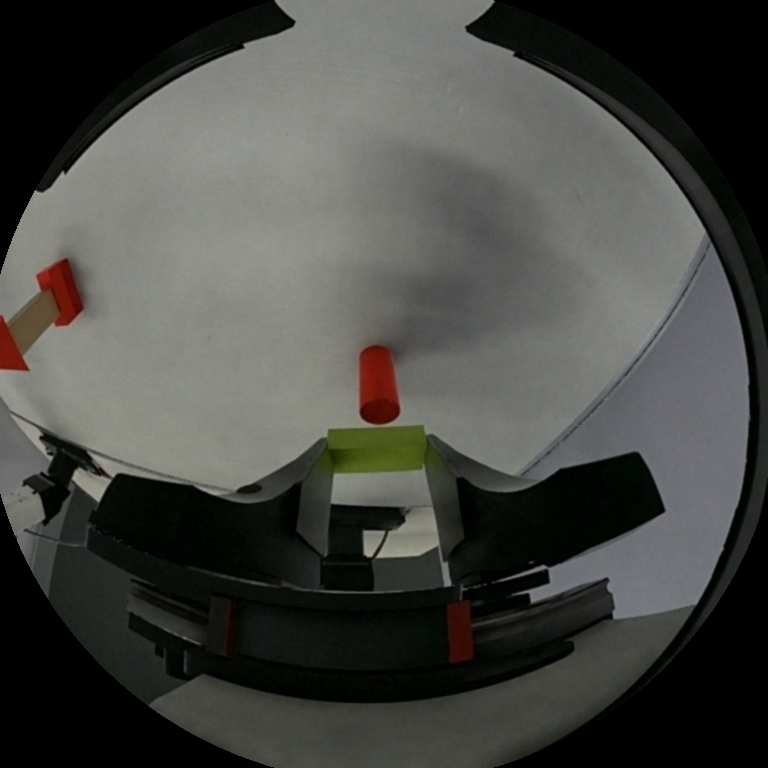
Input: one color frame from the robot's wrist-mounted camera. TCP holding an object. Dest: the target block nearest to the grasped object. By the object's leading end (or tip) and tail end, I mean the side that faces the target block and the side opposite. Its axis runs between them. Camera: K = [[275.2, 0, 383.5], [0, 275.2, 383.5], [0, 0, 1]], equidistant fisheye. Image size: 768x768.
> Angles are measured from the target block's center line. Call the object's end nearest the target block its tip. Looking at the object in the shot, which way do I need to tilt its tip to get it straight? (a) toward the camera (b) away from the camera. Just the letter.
a

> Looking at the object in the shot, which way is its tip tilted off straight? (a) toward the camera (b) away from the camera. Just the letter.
b

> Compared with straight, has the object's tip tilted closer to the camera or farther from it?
Farther from the camera.

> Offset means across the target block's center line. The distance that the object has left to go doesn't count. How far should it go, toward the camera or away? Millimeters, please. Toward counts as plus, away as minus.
+1.8 mm

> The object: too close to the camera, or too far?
Too far

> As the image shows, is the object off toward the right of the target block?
No

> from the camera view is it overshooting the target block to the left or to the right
to the left
